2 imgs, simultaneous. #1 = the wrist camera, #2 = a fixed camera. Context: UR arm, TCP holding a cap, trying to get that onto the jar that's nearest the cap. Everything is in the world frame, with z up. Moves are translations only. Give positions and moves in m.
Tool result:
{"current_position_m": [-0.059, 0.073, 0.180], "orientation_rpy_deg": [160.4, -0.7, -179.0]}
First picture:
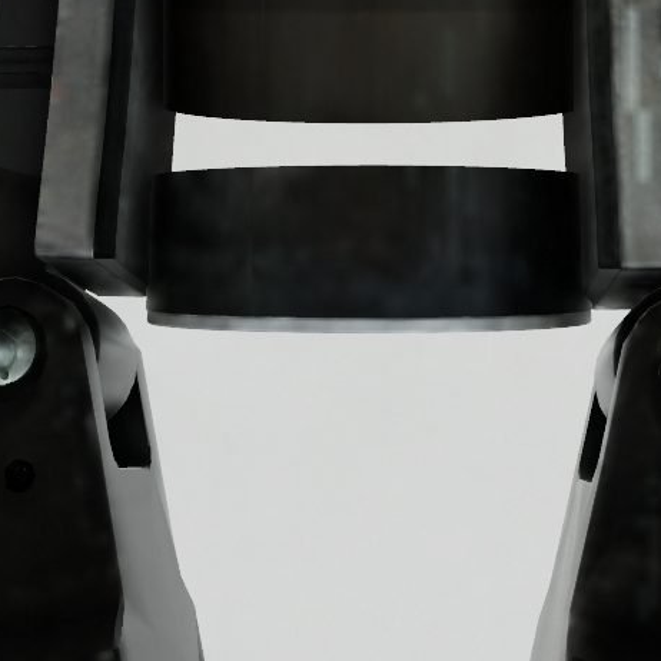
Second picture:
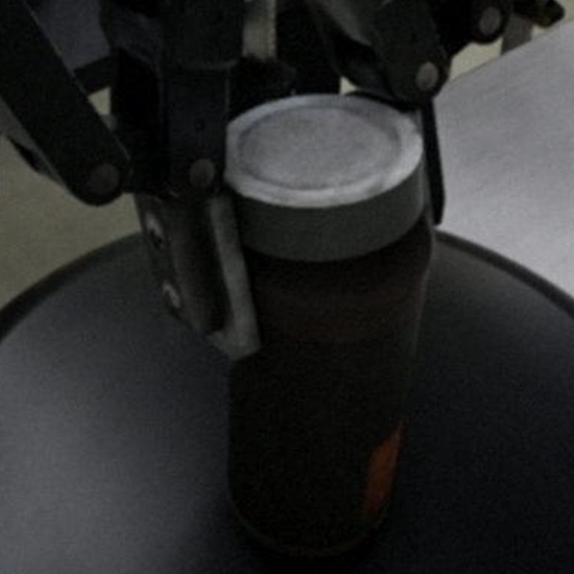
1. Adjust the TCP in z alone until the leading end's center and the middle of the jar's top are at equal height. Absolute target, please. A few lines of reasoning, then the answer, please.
Now at [-0.059, 0.073, 0.180]
Move by [0.000, 0.000, -0.007]
x: -0.059 + 0.000 = -0.059
y: 0.073 + 0.000 = 0.073
z: 0.180 - 0.007 = 0.173
Answer: [-0.059, 0.073, 0.173]
